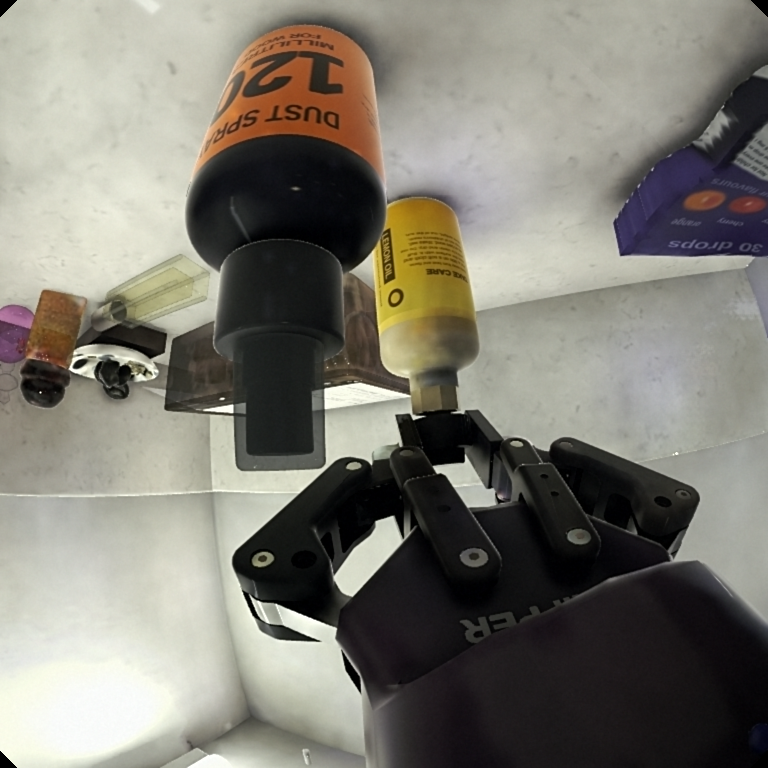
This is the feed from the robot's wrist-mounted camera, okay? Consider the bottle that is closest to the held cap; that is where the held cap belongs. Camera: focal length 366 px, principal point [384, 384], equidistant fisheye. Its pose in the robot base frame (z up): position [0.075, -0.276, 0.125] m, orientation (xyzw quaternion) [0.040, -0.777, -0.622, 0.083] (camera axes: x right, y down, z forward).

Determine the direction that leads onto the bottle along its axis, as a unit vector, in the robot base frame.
[0.00, 0.00, -1.00]
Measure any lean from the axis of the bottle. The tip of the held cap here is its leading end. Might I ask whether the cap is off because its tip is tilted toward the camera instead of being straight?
No
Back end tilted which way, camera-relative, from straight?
Toward the camera.
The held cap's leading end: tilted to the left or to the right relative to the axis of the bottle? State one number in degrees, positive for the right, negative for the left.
-1
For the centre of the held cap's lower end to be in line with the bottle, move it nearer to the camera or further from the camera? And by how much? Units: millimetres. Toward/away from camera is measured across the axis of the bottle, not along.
Unclear from this view: somewhere between 6 mm nearer and 9 mm further. A closer look or another angle would help.
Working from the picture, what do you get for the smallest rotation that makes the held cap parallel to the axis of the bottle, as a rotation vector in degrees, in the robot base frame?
[-5, -1, 0]
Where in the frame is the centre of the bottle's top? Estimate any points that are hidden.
[437, 412]
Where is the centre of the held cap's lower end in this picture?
[439, 420]
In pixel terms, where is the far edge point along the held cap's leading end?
[439, 425]
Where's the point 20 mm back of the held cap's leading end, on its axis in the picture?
[444, 464]
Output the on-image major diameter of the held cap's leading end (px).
61 px
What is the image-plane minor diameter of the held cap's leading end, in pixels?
11 px
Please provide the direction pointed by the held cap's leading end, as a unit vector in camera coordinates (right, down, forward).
[-0.08, -0.95, 0.29]
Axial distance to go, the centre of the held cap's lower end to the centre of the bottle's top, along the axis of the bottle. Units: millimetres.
3 mm
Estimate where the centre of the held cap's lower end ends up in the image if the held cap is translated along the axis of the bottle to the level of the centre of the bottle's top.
[438, 412]
